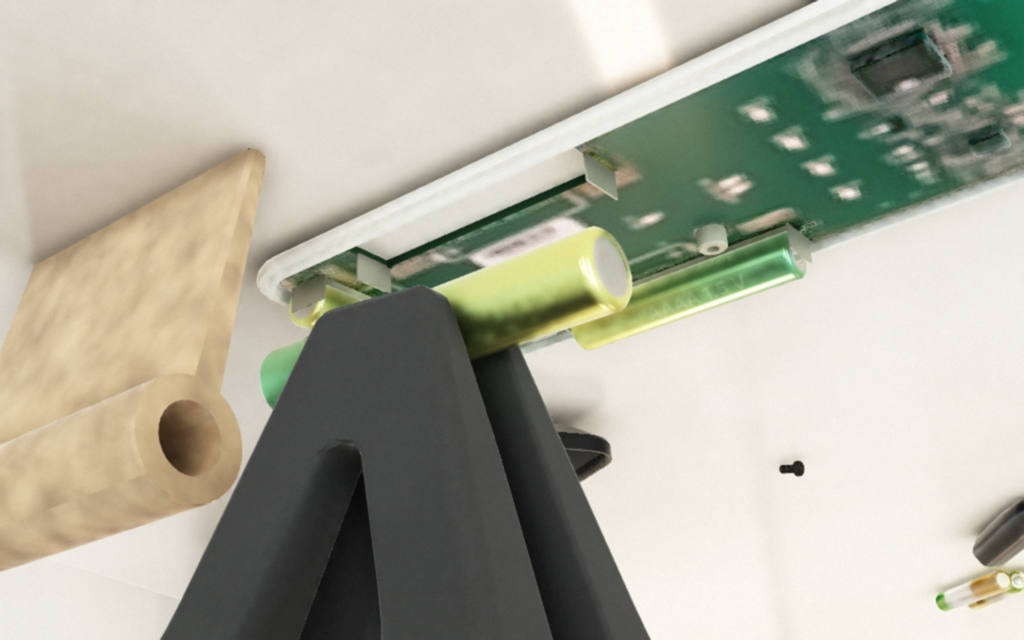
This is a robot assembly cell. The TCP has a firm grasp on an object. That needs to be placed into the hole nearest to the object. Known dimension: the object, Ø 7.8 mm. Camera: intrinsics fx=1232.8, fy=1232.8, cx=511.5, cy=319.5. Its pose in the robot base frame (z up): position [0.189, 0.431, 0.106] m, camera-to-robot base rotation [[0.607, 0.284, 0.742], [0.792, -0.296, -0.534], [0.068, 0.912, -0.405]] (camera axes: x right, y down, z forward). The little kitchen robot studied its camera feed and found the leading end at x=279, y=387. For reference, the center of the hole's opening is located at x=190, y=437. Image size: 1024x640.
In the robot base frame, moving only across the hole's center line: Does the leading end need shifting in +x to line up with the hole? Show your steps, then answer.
Move down in the image ≈ 1.7 mm, along [0.49, 0.00, 0.87]
Move away from the camera ≈ 2.2 mm, along [0.87, 0.00, -0.49]
x: 1.7 × 0.49 + 2.2 × 0.87 = 2.7 mm
Final answer: Yes
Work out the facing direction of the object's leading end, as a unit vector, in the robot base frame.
[-0.01, -1.00, -0.01]
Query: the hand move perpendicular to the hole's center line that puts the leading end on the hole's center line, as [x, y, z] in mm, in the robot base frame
[2.8, 0.0, 0.4]
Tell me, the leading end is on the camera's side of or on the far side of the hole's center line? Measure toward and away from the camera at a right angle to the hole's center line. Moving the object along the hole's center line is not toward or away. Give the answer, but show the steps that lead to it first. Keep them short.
Leading end at x=279, y=387, hole at x=190, y=437
Gap along the axis ≈ 17.6 mm
Pushed straight in, it lands at x=170, y=428
Its miss has a component of 15.3 px towards the camera
Scale that way ≈ 6.83 px/mm
Offset = 15.3 / 6.83 = 2.2 mm
Final answer: Camera's side
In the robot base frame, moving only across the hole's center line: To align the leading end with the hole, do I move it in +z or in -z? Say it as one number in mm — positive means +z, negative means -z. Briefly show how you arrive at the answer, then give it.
Move down in the image ≈ 1.7 mm, along [0.49, 0.00, 0.87]
Move away from the camera ≈ 2.2 mm, along [0.87, 0.00, -0.49]
z: 1.7 × 0.87 + 2.2 × -0.49 = 0.4 mm
Final answer: 0.4
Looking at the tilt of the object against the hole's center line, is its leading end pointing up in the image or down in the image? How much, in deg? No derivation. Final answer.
Up, 1°
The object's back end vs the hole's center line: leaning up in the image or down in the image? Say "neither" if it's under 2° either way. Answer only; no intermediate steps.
neither
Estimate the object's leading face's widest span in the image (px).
74 px
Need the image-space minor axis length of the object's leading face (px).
51 px
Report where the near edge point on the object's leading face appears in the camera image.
x=254, y=396
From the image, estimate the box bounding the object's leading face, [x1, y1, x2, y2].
[251, 351, 306, 423]
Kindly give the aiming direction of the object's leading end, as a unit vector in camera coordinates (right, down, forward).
[-0.80, 0.28, 0.53]
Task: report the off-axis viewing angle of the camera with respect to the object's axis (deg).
47°
